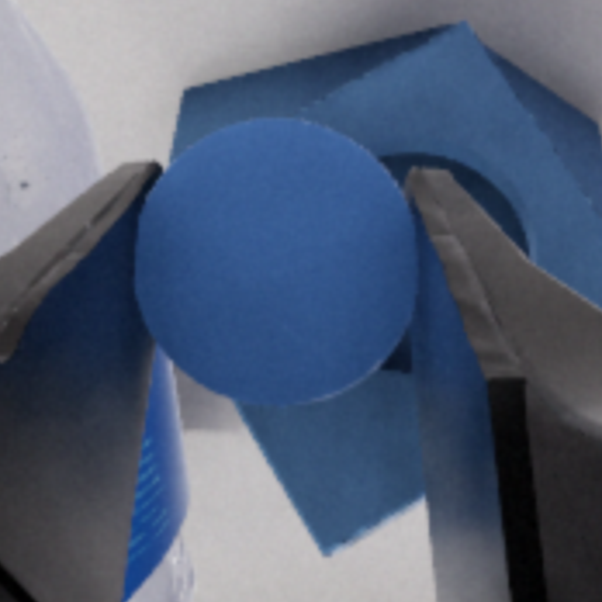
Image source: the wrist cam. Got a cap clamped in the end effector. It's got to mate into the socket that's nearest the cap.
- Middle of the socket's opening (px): (413, 250)
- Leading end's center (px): (283, 267)
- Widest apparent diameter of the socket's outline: 246 px
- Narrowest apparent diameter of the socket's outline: 235 px
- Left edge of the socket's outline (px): (290, 249)
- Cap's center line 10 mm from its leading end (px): (274, 261)
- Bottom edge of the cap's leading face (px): (282, 404)
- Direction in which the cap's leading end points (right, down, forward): [-0.01, 0.19, 0.98]
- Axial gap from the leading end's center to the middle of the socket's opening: 33.0 mm
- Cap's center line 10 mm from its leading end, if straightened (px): (275, 244)
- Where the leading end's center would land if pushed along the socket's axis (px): (303, 325)
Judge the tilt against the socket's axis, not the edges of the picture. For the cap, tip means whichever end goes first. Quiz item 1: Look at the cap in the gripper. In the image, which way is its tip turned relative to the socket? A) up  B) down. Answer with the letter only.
A
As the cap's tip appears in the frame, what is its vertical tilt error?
Tip tilted up
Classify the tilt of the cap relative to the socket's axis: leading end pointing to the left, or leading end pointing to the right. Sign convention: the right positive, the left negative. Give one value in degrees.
0
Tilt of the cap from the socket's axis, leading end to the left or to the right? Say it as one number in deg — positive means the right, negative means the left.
0
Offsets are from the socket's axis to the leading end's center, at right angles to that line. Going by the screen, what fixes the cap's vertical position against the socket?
Bring it higher
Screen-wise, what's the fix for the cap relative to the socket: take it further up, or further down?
Take it further up on the screen.
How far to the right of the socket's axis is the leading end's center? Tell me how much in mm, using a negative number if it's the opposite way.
-15.9
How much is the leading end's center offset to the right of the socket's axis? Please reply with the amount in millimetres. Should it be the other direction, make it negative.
-15.9
